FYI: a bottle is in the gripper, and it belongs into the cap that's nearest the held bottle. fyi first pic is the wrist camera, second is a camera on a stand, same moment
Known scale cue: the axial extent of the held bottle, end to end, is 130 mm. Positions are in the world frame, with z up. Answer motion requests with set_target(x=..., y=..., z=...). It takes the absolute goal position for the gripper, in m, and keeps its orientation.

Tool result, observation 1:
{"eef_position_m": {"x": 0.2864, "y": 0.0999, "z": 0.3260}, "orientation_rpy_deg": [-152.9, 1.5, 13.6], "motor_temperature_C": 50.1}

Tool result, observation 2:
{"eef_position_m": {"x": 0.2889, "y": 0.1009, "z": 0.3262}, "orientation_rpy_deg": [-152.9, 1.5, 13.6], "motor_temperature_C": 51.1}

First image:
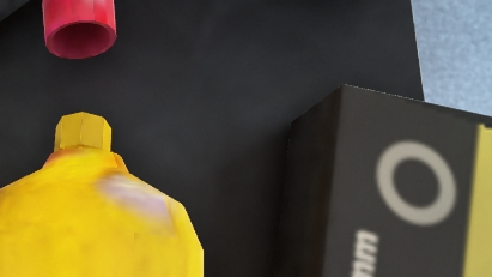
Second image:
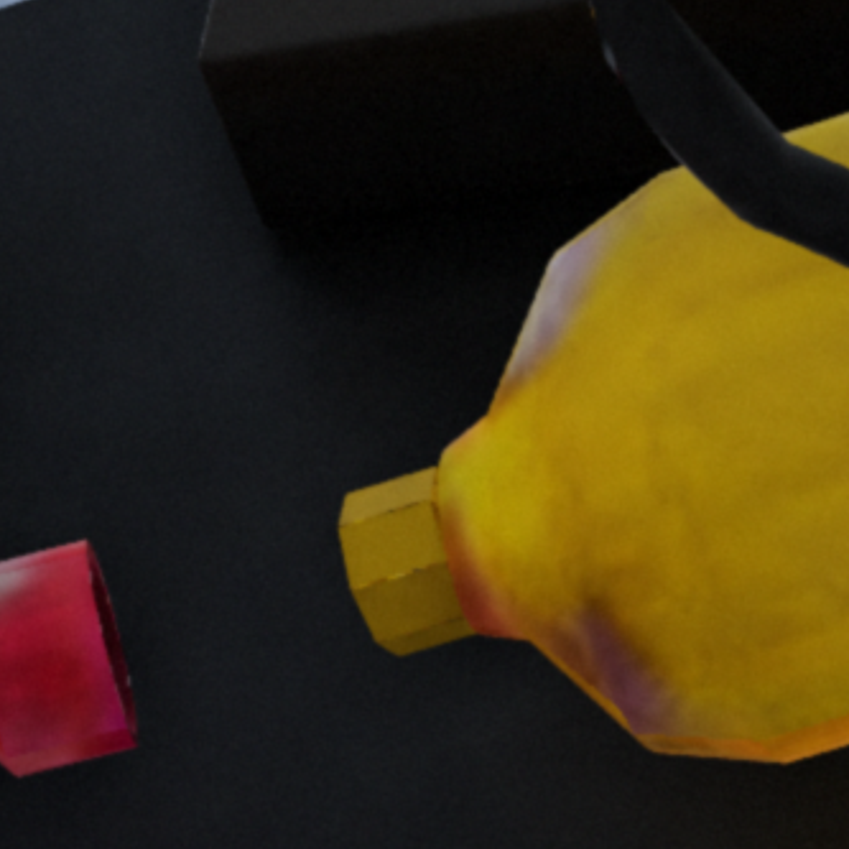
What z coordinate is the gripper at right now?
0.3262
